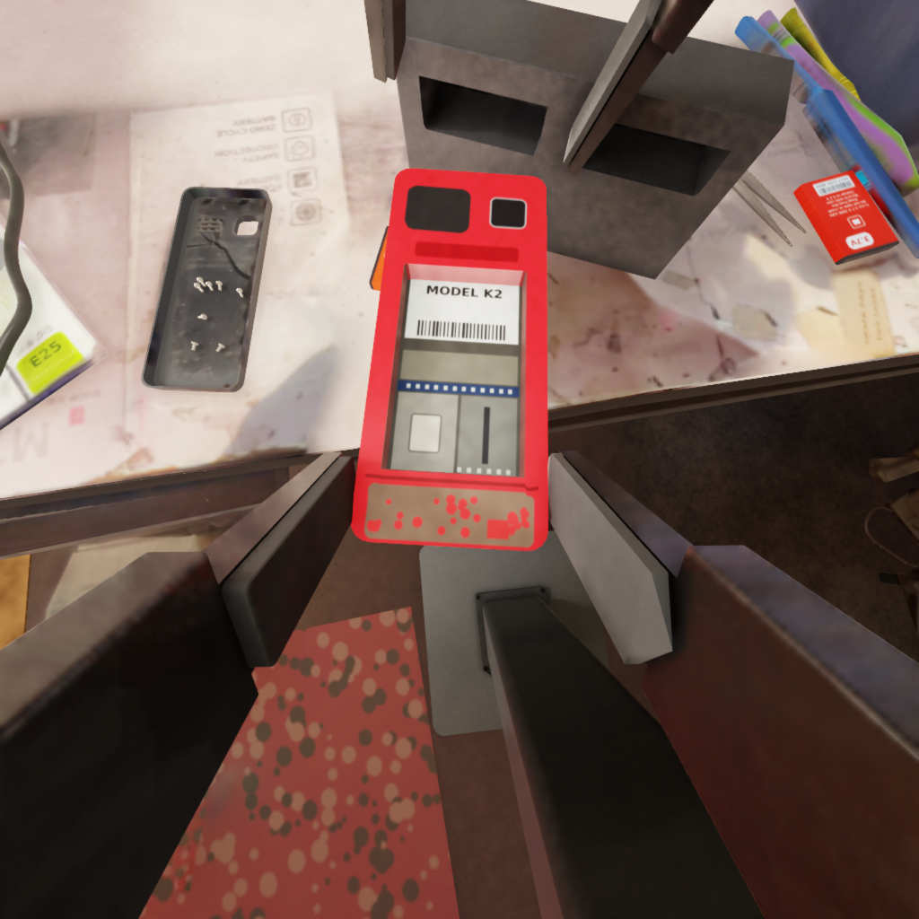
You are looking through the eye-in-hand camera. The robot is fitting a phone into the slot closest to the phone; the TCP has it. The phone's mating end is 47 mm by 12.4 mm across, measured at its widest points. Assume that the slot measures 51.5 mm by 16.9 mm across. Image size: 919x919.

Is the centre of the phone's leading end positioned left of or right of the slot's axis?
right

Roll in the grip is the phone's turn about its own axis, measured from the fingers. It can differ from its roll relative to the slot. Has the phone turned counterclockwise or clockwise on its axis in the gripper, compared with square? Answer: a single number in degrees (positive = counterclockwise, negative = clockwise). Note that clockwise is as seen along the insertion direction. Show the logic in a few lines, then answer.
Across its leading end, its midline runs from (404, 188) to (536, 197)
Square in the fingers, that would run from (404, 188) to (536, 197)
So it's rolled about 0°
Final answer: 0

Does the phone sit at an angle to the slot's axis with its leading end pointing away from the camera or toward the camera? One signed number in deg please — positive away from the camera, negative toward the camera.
+7

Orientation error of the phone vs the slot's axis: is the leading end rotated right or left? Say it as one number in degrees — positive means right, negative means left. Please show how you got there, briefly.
Leading end at (470, 192)
50 mm back along its center line: (462, 325)
If it were straight, that would be at (423, 324)
The difference has a component of 35.4 px right
At about 3.39 px/mm, that's 35.4 / 3.39 = 10.4 mm
Its back end leans asin(10.4 / 50) = 12° that way, so its leading end points left
Final answer: -12

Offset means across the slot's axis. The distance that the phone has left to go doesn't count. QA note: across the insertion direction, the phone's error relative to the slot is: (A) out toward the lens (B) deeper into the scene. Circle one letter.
A

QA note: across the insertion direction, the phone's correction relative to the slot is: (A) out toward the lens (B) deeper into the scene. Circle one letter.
B

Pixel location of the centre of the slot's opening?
(480, 118)

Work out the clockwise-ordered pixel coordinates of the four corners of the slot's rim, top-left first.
(418, 75), (547, 106), (536, 156), (423, 128)

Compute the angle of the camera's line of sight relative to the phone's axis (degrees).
37°

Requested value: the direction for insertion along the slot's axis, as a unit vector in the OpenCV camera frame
[0.29, -0.94, 0.16]

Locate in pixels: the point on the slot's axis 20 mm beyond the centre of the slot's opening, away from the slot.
(466, 156)

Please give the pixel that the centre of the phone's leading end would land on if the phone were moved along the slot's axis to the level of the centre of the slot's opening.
(513, 72)

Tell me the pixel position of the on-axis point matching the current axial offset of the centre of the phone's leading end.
(441, 226)
